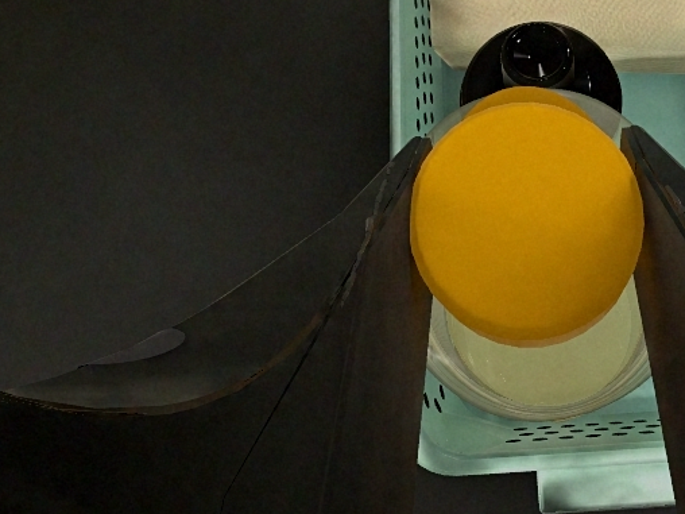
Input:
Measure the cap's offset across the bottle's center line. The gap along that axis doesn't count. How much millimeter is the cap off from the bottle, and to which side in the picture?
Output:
1 mm to the right
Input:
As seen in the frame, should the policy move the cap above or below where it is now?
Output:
Above
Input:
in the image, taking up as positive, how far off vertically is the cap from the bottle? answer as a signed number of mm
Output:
-18 mm
